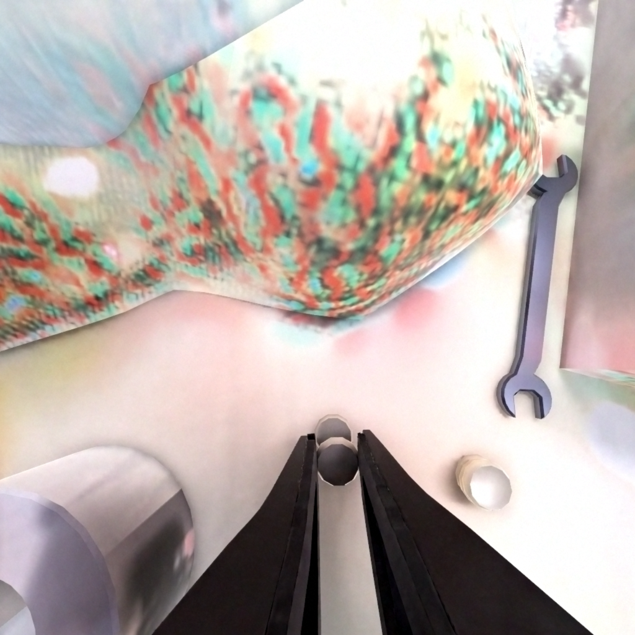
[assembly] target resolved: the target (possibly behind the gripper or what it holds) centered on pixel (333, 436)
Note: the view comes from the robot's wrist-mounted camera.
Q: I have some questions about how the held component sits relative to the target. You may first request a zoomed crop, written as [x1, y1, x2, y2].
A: [280, 390, 400, 510]
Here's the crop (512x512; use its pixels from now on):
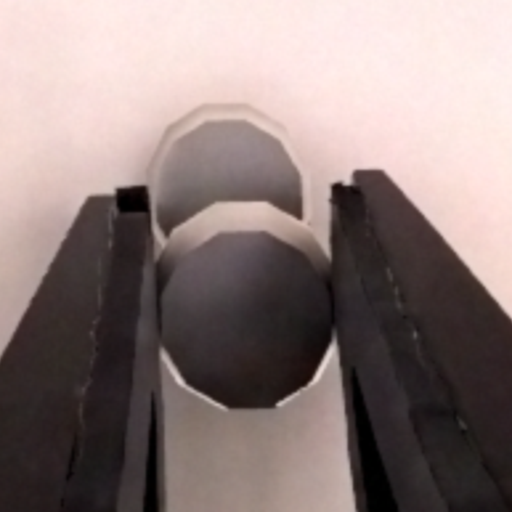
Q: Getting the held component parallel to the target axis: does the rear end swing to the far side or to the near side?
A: near side
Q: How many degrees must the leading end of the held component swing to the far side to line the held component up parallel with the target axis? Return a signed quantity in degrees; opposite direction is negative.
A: 6
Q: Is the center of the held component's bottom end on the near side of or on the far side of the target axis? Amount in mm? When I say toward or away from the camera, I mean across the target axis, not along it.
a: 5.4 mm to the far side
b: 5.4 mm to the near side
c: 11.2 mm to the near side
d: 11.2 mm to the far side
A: a
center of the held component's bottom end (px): (243, 292)
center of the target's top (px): (228, 198)
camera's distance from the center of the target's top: 11.3 cm
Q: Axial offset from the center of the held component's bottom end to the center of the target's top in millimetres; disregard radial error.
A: Can't tell exactly from nearly end-on: probably 0 to 11 mm. A side view would settle it.
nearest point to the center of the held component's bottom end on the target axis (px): (232, 226)
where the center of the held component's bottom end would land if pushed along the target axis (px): (238, 258)
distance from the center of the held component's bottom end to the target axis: 5.4 mm
